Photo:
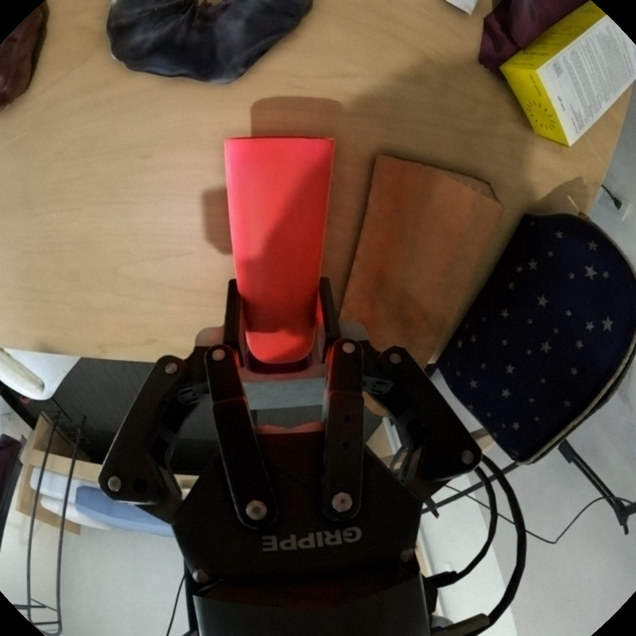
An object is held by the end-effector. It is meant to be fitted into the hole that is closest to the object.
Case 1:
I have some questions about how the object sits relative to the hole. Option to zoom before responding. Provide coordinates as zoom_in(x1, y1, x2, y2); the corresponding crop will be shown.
zoom_in(110, 100, 390, 380)
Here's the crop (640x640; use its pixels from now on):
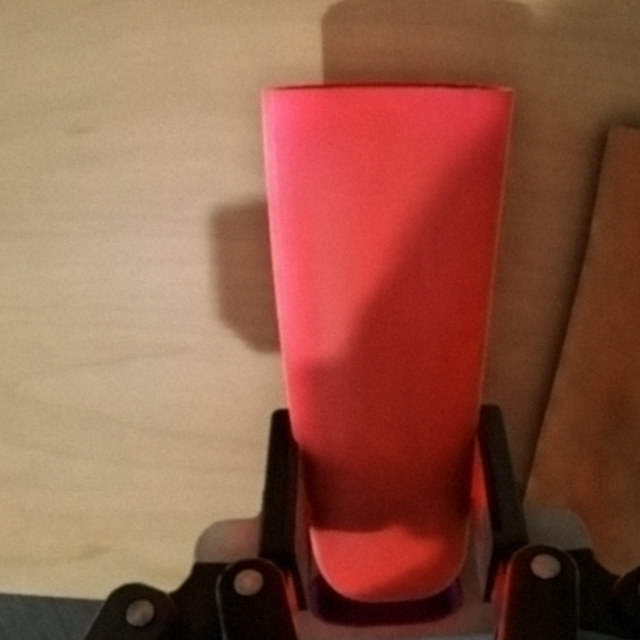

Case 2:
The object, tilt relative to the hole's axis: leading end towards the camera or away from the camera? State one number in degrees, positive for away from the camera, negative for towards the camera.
-4

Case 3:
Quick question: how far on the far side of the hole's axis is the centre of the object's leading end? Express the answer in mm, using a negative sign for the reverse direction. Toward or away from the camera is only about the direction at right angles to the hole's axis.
0.0

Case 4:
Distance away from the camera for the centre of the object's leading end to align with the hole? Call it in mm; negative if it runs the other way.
0.0

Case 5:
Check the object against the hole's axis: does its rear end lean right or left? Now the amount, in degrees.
left, 2°

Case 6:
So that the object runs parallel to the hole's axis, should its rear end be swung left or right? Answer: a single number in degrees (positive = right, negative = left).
2

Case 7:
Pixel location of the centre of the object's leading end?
(393, 587)

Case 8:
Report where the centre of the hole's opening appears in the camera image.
(386, 593)

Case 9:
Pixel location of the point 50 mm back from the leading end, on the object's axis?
(389, 415)

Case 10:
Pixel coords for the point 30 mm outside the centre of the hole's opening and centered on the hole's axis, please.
(386, 507)

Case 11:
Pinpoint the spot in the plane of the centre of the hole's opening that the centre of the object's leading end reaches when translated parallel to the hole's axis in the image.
(393, 593)

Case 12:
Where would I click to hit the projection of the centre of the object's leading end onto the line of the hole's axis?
(386, 587)

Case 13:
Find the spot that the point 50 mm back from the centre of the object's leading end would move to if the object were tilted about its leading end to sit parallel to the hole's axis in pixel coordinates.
(397, 425)
